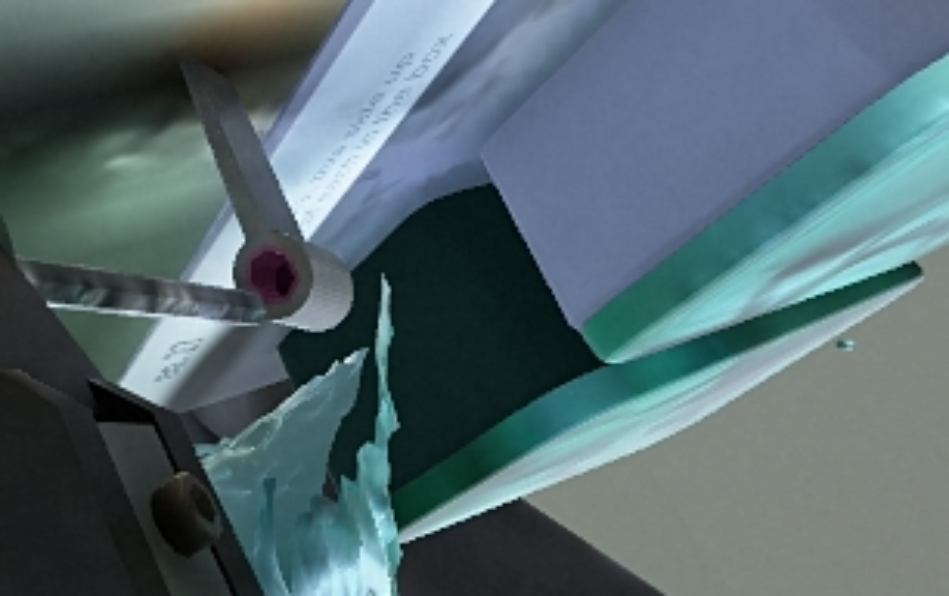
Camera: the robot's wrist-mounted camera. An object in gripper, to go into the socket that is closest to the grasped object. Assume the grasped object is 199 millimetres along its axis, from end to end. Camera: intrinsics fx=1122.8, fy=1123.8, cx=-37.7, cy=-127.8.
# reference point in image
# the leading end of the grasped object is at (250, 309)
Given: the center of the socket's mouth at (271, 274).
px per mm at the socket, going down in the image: 5.4
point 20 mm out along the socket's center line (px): (228, 260)
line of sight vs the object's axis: 25°
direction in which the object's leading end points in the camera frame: [0.61, 0.38, 0.69]
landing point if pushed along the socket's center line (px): (254, 310)
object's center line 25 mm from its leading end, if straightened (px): (192, 294)

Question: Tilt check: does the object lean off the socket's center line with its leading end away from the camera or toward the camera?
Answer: toward

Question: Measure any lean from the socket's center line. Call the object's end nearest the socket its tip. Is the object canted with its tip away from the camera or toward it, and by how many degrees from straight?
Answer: Tip toward the camera, 2°

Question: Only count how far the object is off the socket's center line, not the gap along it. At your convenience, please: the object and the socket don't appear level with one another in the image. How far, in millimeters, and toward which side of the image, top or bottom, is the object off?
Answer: Toward the bottom, 7 mm

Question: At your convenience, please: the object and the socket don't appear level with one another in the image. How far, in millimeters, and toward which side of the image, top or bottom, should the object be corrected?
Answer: Toward the top, 7 mm

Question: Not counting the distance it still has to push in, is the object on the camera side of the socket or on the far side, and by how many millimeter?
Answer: On the far side, 2 mm.
